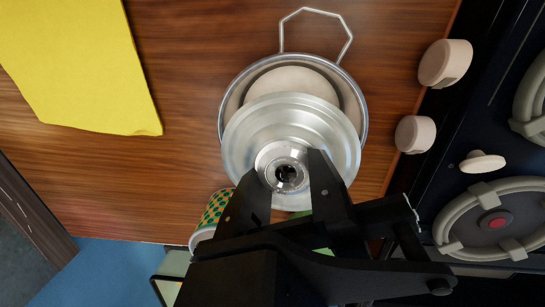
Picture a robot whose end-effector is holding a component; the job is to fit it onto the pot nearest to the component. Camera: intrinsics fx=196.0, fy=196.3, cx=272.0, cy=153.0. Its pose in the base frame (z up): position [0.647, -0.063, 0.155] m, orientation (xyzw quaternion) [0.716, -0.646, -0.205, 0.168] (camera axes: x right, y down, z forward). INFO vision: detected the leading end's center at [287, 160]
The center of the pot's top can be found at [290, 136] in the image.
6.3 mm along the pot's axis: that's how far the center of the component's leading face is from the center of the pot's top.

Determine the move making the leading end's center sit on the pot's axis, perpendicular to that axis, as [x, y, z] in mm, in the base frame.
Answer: [14.8, 0.3, 0.0]

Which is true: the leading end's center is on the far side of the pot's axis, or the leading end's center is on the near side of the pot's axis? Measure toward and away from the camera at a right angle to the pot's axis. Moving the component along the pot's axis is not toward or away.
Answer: far side

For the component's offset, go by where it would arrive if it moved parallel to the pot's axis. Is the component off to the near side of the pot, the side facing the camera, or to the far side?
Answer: far

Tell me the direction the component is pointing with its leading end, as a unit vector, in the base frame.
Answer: [0.00, -0.06, -1.00]

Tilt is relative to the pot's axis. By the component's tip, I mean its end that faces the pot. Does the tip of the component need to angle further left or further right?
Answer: Further left

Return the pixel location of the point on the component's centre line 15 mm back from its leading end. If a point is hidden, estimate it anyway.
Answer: [285, 173]

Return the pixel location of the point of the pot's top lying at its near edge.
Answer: [290, 51]

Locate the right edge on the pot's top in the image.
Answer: [368, 136]

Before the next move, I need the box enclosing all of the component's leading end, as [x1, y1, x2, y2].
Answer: [222, 90, 359, 209]

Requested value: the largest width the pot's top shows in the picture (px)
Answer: 153 px

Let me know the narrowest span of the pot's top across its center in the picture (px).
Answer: 140 px

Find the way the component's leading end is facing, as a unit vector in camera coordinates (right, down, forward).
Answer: [0.14, -0.50, 0.85]

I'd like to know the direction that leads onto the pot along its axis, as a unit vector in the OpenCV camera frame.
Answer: [0.08, -0.50, 0.86]

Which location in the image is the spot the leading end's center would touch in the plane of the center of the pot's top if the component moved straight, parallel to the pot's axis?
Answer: [287, 155]

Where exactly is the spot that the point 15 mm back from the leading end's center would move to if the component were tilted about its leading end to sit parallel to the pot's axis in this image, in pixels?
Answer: [287, 173]

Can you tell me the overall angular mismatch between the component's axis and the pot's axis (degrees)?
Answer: 4°

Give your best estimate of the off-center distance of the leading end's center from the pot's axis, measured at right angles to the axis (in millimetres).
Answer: 14.8 mm
